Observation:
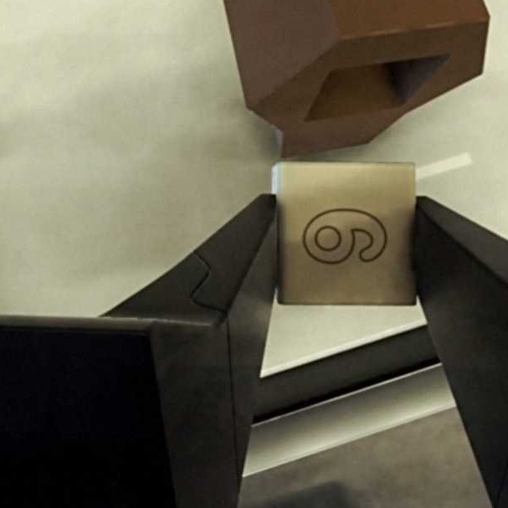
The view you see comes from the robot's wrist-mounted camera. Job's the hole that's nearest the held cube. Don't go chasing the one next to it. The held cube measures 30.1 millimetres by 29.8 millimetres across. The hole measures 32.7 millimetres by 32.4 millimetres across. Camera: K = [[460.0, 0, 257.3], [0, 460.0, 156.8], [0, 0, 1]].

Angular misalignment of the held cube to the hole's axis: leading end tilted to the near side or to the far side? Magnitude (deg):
near side, 9°
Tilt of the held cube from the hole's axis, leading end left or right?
right
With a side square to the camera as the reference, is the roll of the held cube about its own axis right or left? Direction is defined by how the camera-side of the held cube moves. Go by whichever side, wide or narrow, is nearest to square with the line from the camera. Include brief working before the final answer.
Across its leading end, its midline runs from [274, 164] to [395, 166]
Square to the camera, that would run from [275, 165] to [398, 165]
So it's rolled about 10° right
Answer: right
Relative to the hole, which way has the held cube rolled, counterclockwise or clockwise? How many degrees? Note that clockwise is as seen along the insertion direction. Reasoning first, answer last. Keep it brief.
Across its leading end, its midline runs from [274, 164] to [395, 166]
Matched to the hole, that would run from [275, 164] to [393, 166]
So it's rolled about 6° counterclockwise
Answer: counterclockwise, 6°
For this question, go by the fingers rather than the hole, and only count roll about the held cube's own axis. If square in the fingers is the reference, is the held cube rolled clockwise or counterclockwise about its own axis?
clockwise
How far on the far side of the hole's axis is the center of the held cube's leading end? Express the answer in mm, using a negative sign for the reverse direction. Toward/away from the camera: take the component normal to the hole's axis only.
-12.1
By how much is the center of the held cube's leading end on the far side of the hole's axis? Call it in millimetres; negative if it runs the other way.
-12.1
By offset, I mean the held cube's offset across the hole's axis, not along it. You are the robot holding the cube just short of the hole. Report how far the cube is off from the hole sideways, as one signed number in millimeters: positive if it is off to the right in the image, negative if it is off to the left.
-13.9 mm
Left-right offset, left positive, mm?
13.9 mm
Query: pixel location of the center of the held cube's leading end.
[335, 165]
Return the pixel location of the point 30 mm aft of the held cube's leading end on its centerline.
[335, 289]
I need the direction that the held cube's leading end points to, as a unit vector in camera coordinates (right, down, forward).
[0.01, -1.00, 0.07]
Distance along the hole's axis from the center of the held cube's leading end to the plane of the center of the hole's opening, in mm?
20.5 mm
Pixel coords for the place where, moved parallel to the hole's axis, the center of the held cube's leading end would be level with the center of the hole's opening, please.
[315, 90]
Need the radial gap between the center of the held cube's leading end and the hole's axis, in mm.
18.4 mm
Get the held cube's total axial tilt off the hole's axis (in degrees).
18°
